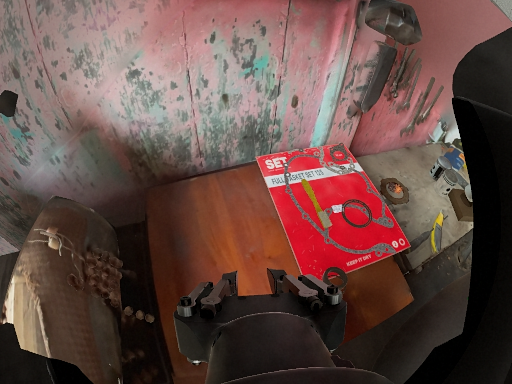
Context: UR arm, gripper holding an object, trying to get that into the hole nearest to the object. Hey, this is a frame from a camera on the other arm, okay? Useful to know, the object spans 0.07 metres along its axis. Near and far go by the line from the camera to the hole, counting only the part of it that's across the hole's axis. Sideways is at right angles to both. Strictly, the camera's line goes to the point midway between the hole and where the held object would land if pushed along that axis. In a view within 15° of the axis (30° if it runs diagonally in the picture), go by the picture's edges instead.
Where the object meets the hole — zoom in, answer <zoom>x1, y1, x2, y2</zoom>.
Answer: <zoom>410, 140, 510, 240</zoom>
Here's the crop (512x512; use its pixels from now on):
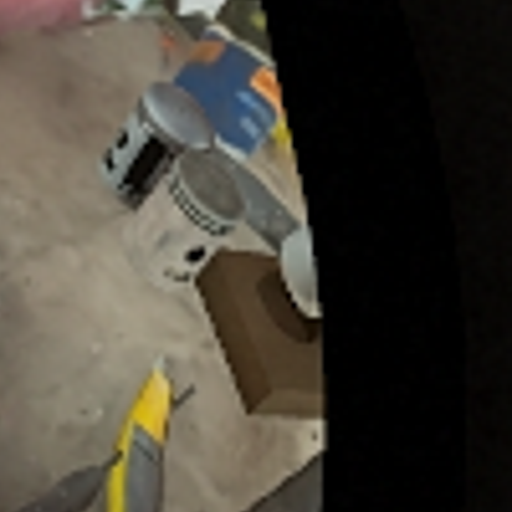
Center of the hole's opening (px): (288,306)
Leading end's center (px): (305,280)
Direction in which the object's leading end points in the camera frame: [-0.10, 0.48, 0.87]
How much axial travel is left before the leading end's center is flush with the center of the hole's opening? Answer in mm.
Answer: Hard to tell from this far: probably 0 to 41 mm. A closer look would settle it.
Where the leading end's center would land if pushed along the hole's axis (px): (282,304)
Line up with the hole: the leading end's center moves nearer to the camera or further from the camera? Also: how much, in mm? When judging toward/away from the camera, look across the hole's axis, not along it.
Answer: Unclear from this view: somewhere between 18 mm nearer and 11 mm further. A closer look or another angle would help.
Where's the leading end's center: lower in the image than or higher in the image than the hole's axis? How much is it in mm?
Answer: Can't tell exactly from this view: probably between 8 mm higher and 6 mm lower. A closer look or another angle would help.
